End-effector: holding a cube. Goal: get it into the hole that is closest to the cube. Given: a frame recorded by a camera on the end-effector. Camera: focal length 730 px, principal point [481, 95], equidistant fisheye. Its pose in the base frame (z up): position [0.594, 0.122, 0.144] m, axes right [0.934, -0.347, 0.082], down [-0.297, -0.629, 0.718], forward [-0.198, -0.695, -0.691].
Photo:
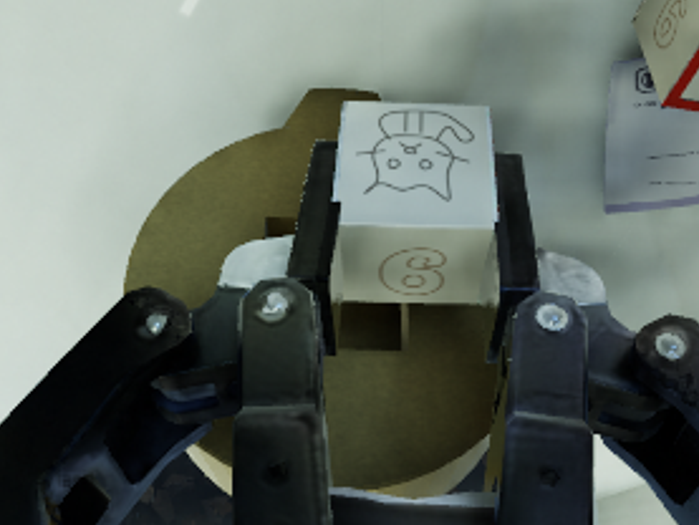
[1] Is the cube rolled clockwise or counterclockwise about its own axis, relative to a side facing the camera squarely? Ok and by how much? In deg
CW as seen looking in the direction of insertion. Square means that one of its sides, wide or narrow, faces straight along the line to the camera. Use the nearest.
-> counterclockwise, 2°

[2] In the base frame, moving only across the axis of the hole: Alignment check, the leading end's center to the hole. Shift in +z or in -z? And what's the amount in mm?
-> +z, 4 mm

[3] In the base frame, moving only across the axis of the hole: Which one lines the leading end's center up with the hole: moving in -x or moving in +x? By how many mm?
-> -x, 15 mm

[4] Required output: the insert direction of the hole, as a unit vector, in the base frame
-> [-0.50, -0.87, 0.00]

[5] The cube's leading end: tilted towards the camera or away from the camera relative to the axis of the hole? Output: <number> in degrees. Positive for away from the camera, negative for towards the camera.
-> 1

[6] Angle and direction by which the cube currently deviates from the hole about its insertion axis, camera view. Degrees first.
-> 2° clockwise

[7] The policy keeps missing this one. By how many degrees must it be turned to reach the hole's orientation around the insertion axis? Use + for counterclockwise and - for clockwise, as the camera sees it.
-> 2°

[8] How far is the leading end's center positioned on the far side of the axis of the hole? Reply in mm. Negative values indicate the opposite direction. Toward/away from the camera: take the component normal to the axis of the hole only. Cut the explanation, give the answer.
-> 5

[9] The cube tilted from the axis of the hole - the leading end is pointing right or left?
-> right

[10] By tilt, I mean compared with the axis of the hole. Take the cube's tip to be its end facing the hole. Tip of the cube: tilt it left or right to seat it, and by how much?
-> Left by 4°

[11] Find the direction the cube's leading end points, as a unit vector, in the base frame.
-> [-0.44, -0.90, -0.01]

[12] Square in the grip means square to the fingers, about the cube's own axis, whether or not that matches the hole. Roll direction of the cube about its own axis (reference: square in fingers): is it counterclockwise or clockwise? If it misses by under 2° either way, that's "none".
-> none

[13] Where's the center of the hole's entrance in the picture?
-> [332, 281]

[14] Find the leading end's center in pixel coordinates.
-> [411, 243]

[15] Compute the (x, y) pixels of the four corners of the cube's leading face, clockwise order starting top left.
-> [347, 186], [476, 190], [482, 305], [338, 302]

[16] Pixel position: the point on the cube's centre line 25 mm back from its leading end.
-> [414, 175]

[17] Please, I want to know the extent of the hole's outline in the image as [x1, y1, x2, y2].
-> [252, 216, 408, 351]

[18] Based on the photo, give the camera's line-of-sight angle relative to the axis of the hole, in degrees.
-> 29°

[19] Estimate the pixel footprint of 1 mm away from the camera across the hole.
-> 3.8

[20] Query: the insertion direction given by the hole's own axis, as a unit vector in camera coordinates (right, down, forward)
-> [-0.16, 0.69, 0.70]

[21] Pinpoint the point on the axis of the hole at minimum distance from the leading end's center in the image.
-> [332, 257]

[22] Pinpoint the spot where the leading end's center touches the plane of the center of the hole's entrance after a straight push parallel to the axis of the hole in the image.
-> [407, 268]
